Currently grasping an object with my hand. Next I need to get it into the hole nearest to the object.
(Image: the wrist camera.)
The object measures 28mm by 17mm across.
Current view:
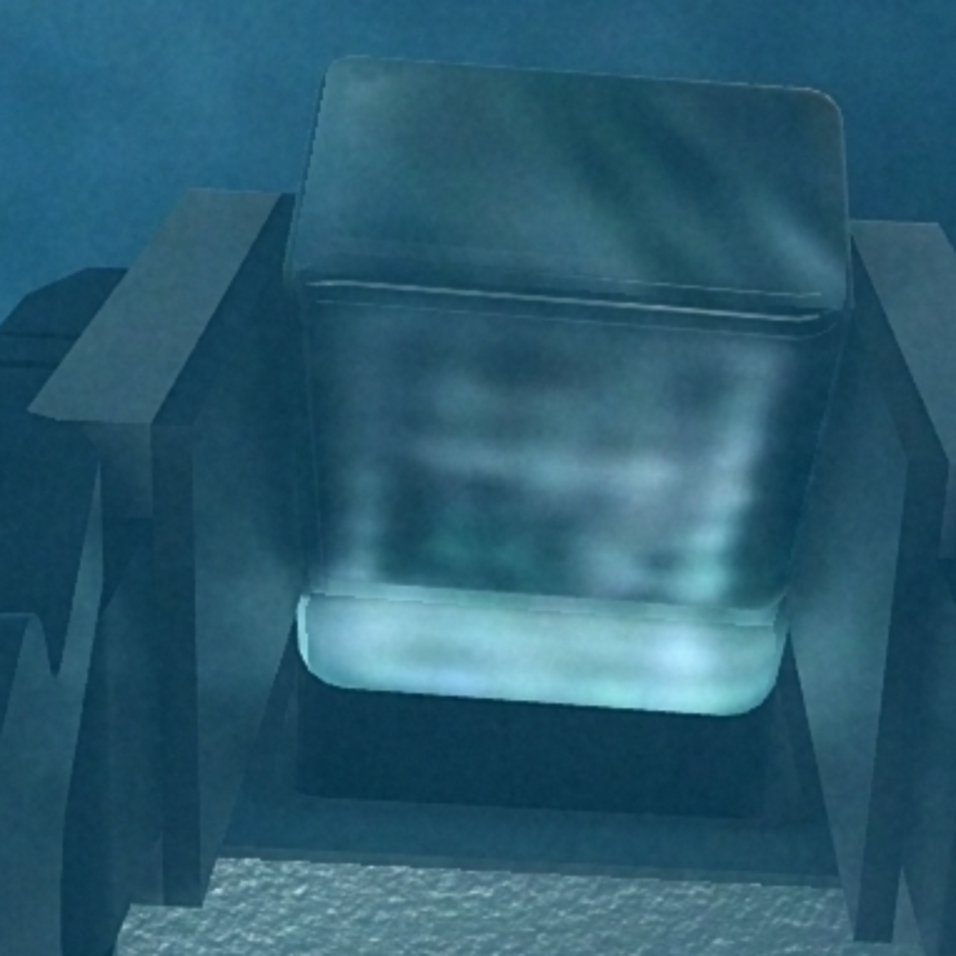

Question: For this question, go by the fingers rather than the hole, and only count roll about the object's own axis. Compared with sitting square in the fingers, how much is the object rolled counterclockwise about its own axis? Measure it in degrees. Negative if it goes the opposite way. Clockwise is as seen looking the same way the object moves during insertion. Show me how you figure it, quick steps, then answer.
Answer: Across its leading end, its midline runs from x=319, y=586 to x=762, y=618
Square in the fingers, that would run from x=319, y=587 to x=762, y=616
So it's rolled about 1° clockwise
So: -1
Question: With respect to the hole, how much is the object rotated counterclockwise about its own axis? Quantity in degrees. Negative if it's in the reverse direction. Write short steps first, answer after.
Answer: Across its leading end, its midline runs from x=319, y=586 to x=762, y=618
Matched to the hole, that would run from x=319, y=591 to x=762, y=612
So it's rolled about 2° clockwise
So: -2
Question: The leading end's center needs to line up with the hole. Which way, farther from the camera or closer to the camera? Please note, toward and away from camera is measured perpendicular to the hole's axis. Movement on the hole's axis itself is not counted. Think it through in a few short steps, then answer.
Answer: Leading end at x=541, y=602, hole at x=538, y=718
Gap along the axis ≈ 10.5 mm
Pushed straight in, it lands at x=531, y=752
Its miss has a component of 33.7 px closer to the camera
Scale that way ≈ 7.97 px/mm
Offset = 33.7 / 7.97 = 4.2 mm
So: farther
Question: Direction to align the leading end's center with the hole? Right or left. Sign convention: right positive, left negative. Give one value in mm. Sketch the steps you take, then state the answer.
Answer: Leading end at x=541, y=602, hole at x=538, y=718
Gap along the axis ≈ 10.5 mm
Pushed straight in, it lands at x=531, y=752
Its miss has a component of 5.0 px left
Scale that way ≈ 15.7 px/mm
Offset = 5.0 / 15.7 = 0.3 mm
So: 0.3
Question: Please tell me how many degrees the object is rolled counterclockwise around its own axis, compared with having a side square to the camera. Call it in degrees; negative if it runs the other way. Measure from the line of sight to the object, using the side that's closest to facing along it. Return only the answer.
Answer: 1
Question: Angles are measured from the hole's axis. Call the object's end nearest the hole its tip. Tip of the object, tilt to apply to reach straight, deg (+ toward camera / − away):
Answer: 29°
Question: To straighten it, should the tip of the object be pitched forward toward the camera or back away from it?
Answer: The tip should be pitched forward toward the camera.
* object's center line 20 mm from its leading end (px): x=558, y=388
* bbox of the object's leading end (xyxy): [302, 482, 764, 731]
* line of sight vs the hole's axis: 60°
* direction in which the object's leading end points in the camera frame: [-0.05, 0.65, 0.76]
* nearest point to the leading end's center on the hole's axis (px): x=548, y=572
